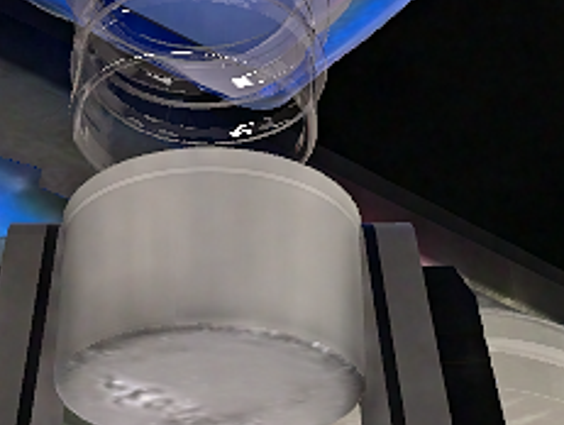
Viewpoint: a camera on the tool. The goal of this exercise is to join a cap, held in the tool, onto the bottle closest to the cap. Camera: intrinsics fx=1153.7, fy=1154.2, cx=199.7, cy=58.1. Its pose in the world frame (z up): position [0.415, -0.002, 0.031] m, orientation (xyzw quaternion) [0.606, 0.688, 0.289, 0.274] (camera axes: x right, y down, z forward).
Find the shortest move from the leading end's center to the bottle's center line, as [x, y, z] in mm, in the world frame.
[-9.3, -4.0, 0.0]
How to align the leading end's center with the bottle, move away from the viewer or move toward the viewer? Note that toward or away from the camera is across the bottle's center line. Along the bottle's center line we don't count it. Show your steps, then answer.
Leading end at (211, 230), bottle at (192, 135)
Gap along the axis ≈ 8.8 mm
Pushed straight on, it lands at (212, 179)
Its miss has a component of 43.1 px away from the viewer
Scale that way ≈ 4.46 px/mm
Offset = 43.1 / 4.46 = 9.7 mm
Answer: toward
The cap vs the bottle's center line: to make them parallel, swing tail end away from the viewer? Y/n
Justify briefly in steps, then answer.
Leading end at (211, 230)
20 mm back along its center line: (209, 368)
If it were straight, that would be at (208, 363)
The difference has a component of 5.7 px away from the viewer
At about 3.89 px/mm, that's 5.7 / 3.89 = 1.5 mm
Its tail end leans asin(1.5 / 20) = 4° that way, so its leading end points toward the viewer
Answer: no
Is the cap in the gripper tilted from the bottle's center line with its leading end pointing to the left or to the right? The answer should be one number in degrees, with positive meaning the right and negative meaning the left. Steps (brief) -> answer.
Leading end at (211, 230)
20 mm back along its center line: (209, 368)
If it were straight, that would be at (208, 363)
The difference has a component of 1.3 px to the right
At about 7.96 px/mm, that's 1.3 / 7.96 = 0.2 mm
Its tail end leans asin(0.2 / 20) = 1° that way, so its leading end points to the left
Answer: -1
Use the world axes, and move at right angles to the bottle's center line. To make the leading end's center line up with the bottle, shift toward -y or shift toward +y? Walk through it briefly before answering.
Move to the right ≈ -3.1 mm, along [-0.10, 1.00, 0.00]
Move away from the viewer ≈ -9.7 mm, along [1.00, 0.10, 0.00]
y: -3.1 × 1.0 + -9.7 × 0.1 = -4.1 mm
Answer: -y
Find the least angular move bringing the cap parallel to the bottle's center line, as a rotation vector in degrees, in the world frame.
[1, -4, 0]
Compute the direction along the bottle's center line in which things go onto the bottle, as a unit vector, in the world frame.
[0.00, 0.00, -1.00]
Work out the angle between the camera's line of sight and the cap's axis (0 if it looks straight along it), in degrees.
60 degrees
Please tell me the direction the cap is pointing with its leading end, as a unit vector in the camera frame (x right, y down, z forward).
[0.02, -0.78, 0.63]
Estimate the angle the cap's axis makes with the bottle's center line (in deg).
4 degrees
